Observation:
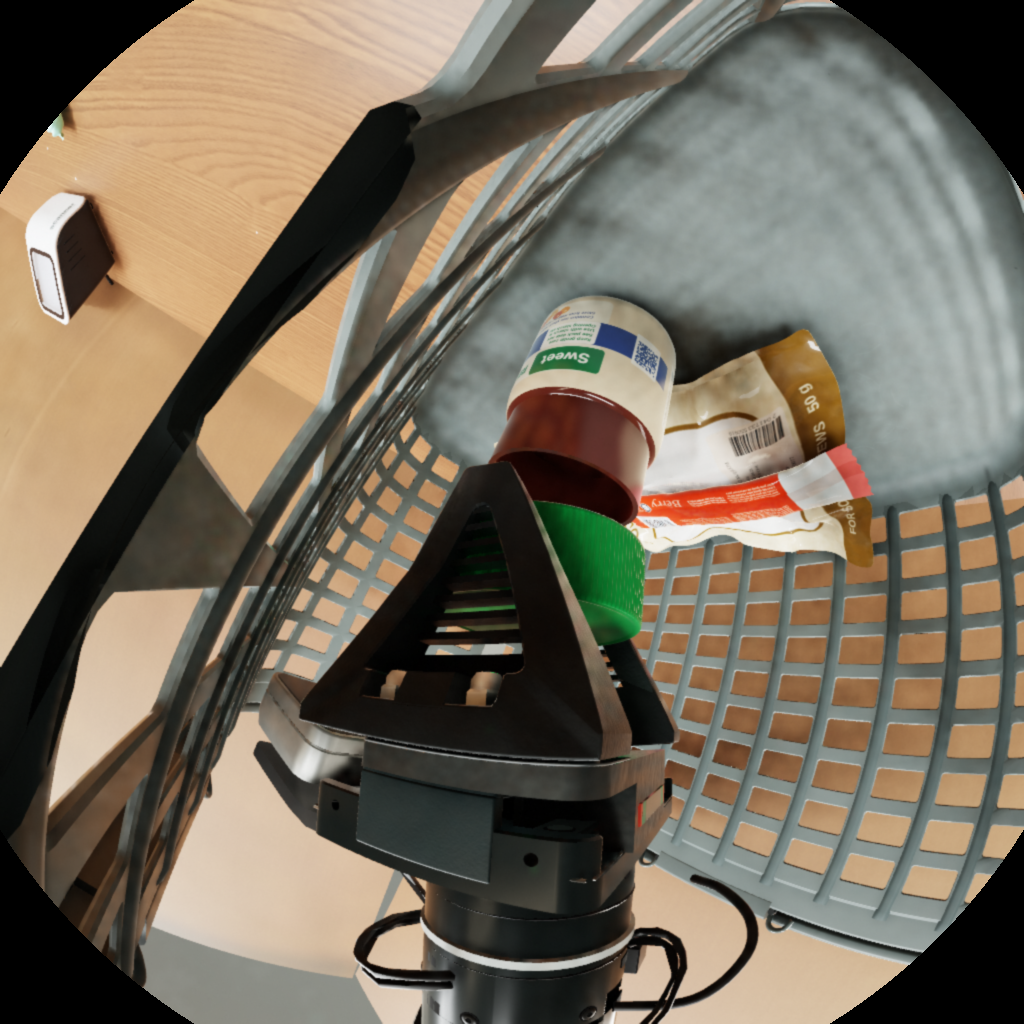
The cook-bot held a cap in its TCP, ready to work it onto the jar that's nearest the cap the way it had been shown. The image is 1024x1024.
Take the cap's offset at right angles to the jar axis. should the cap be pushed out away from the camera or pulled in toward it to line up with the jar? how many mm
pushed out away from the camera, 8 mm

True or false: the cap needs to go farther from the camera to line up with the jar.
True

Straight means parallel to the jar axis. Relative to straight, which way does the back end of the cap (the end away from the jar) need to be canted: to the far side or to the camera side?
Far side

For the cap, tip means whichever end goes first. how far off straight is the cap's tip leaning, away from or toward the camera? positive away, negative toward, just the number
+8°

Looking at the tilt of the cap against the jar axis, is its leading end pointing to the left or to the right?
Left

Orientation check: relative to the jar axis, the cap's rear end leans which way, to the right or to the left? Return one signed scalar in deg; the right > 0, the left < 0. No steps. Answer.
12

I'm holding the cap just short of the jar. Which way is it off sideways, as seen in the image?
Right.

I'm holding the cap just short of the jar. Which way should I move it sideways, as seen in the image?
Left.

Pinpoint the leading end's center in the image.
(542, 553)

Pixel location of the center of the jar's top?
(560, 494)

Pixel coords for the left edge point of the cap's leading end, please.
(441, 536)

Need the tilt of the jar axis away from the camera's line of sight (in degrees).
65°

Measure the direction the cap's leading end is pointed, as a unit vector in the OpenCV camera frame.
[0.14, -0.86, 0.48]

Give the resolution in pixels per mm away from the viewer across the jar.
1.1

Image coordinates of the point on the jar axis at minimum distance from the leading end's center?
(537, 558)

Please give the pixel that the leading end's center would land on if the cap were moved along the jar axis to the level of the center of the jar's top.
(565, 486)
